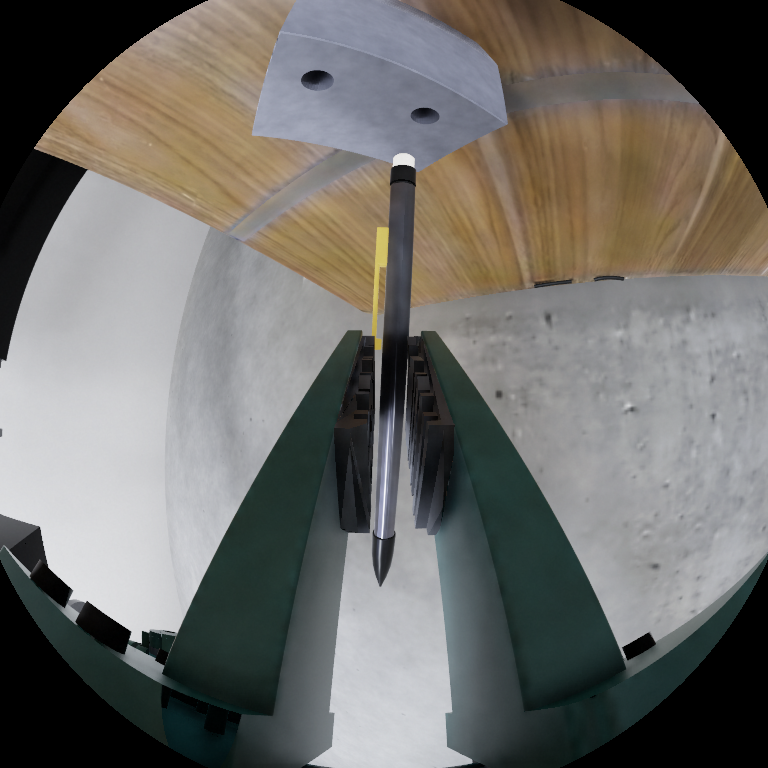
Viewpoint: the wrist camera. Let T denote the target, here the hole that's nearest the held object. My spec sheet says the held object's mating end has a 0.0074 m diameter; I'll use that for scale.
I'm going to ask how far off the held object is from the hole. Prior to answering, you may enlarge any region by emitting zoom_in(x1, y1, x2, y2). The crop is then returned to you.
zoom_in(310, 80, 490, 260)
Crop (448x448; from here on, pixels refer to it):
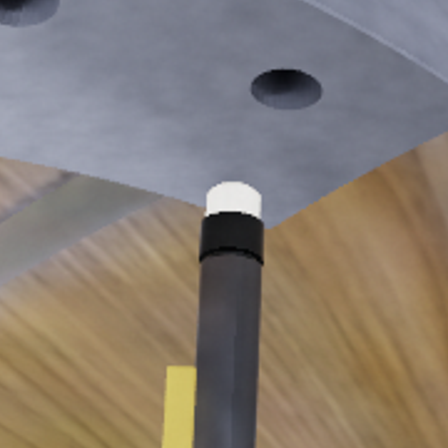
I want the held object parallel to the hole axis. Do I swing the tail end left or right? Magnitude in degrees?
0.4° left
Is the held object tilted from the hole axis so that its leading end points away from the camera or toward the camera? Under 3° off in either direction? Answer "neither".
neither
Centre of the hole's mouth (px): (286, 90)
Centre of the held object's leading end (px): (233, 192)
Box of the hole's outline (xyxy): [250, 68, 322, 110]
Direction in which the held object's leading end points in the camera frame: [0.05, -0.97, -0.22]
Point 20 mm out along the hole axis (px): (284, 207)
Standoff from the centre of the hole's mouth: 18 mm
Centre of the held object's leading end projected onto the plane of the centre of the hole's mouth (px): (238, 86)
